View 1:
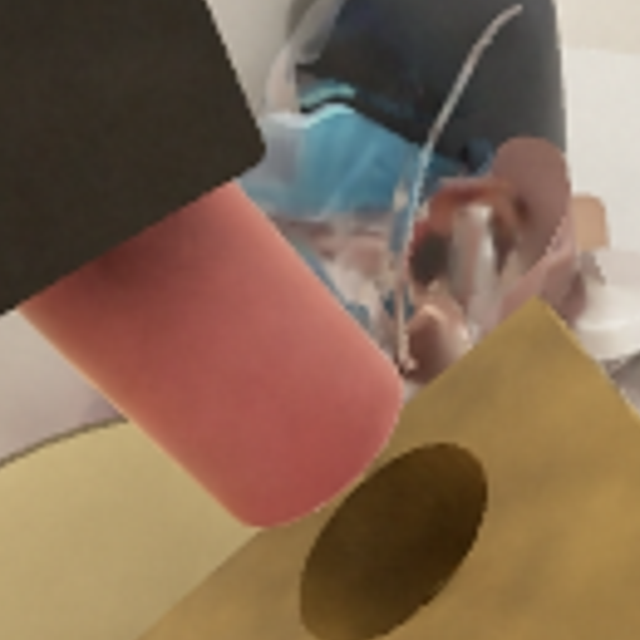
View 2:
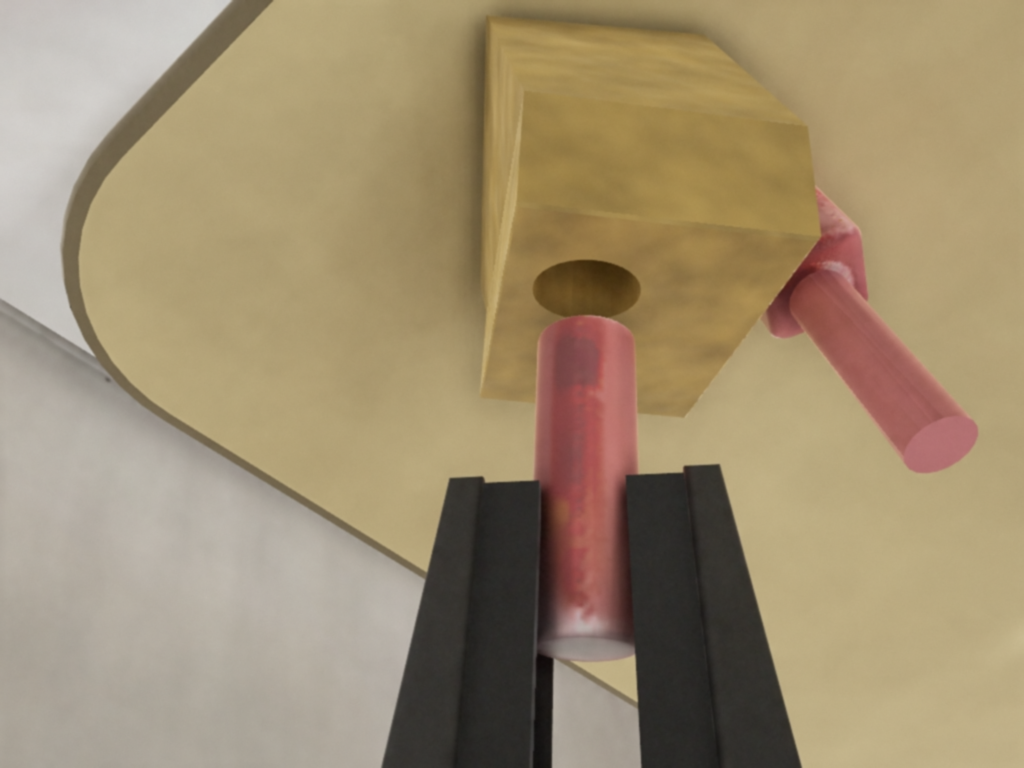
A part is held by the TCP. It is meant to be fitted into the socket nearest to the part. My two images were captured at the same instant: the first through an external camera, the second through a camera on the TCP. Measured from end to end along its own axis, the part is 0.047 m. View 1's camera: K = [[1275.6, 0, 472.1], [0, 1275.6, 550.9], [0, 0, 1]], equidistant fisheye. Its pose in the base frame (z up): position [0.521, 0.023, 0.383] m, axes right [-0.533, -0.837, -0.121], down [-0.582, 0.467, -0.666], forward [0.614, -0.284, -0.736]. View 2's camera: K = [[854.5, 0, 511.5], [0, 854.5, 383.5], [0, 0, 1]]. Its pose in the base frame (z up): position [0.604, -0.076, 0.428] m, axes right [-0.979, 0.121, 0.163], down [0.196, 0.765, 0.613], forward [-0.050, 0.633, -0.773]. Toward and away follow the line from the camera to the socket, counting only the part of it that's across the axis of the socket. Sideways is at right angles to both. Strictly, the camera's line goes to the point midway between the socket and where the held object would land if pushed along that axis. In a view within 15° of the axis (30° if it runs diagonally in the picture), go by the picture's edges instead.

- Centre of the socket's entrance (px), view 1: (389, 541)
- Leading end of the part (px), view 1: (323, 452)
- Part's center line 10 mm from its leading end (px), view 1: (235, 355)
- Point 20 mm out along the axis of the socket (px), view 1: (200, 374)
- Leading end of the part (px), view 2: (586, 337)
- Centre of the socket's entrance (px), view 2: (586, 291)
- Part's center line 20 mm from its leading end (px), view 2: (586, 455)
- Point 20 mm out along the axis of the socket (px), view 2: (583, 405)
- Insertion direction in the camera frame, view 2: [0.06, -0.90, 0.43]
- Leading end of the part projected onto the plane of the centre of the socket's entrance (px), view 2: (587, 285)
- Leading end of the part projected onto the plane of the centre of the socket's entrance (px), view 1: (405, 526)
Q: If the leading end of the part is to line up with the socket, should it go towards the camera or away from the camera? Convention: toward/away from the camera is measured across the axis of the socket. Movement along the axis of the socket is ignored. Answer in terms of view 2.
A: Away
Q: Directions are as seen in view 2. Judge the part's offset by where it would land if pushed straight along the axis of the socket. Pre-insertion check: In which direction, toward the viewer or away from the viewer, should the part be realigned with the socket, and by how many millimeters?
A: Away from the viewer, 1.7 mm
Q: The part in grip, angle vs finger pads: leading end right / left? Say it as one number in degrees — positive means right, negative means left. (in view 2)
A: 1
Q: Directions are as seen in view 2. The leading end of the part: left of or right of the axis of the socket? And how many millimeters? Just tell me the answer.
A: 0.1 mm right
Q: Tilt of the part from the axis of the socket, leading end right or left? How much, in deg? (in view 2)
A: 1 degree left
